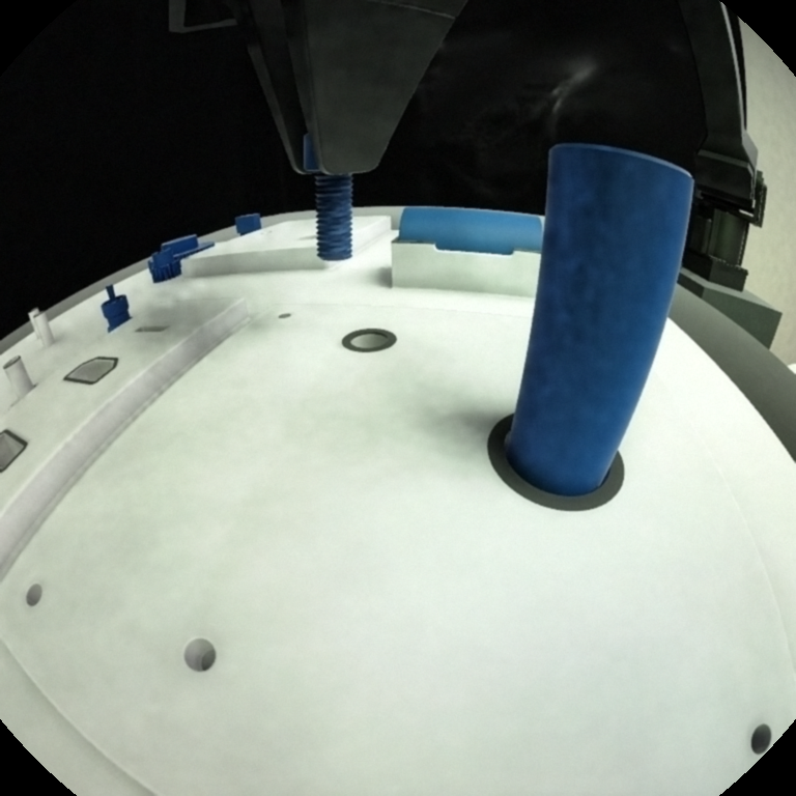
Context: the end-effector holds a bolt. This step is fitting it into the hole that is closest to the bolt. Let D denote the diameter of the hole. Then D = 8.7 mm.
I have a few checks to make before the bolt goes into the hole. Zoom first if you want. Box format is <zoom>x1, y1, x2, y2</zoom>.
<zoom>190, 130, 450, 390</zoom>
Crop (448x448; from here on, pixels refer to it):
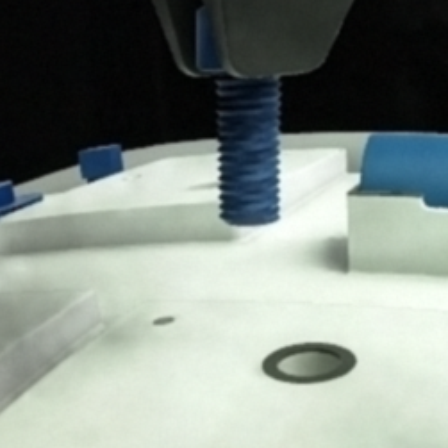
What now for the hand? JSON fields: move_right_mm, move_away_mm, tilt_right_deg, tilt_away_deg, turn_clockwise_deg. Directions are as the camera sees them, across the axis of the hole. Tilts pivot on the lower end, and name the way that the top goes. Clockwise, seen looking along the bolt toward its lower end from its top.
{"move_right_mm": 6.5, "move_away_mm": -7.3, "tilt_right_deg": -3, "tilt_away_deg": 5, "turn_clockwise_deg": 0}
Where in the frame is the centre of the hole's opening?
(309, 361)
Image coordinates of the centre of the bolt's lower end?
(249, 218)
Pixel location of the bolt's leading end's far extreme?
(250, 210)
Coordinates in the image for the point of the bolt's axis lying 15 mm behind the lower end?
(248, 108)
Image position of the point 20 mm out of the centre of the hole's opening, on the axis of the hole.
(301, 215)
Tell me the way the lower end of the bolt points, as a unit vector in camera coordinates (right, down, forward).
[-0.05, 0.78, 0.63]
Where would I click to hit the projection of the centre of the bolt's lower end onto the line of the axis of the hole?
(301, 225)
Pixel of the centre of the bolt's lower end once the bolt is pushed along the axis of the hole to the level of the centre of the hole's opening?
(261, 344)
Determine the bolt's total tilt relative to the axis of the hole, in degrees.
5.6 deg
